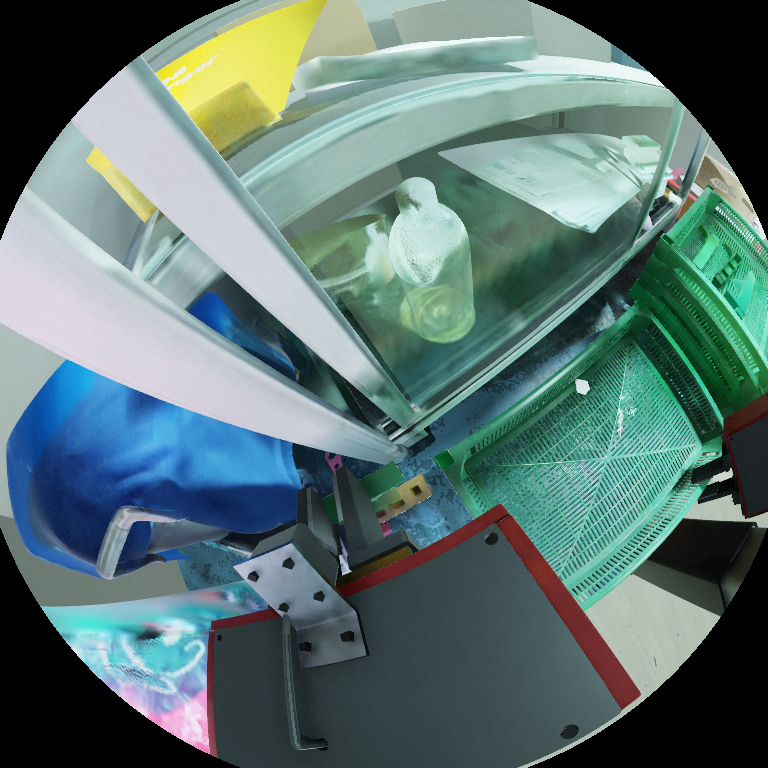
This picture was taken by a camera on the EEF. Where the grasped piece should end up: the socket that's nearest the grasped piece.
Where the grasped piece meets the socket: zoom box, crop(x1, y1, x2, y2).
crop(330, 450, 430, 550)
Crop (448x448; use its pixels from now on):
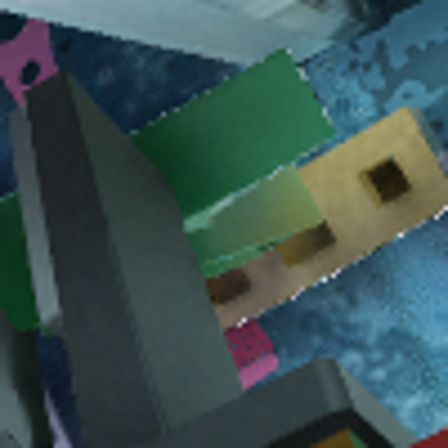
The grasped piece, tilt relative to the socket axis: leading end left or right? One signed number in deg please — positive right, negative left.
-5
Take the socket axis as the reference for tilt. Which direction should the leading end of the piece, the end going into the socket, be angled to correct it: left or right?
right
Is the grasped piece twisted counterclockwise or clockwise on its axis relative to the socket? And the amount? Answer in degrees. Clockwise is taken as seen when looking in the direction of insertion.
0°
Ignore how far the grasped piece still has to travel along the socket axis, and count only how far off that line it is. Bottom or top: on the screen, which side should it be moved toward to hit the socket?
bottom
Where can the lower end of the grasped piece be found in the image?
(283, 204)
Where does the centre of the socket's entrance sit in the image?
(298, 230)
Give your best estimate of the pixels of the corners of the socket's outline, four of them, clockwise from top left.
(260, 219), (309, 192), (337, 241), (288, 269)
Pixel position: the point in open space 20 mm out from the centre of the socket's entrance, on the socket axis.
(282, 235)
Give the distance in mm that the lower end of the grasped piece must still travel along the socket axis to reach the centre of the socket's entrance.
Unclear when looking along the axis: about 0 to 34 mm. A side view would settle it.
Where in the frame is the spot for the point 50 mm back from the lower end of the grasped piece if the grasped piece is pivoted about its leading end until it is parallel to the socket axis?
(232, 213)
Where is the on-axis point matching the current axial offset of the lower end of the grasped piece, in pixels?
(279, 236)
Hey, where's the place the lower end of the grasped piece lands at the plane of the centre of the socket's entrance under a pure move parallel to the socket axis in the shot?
(302, 200)
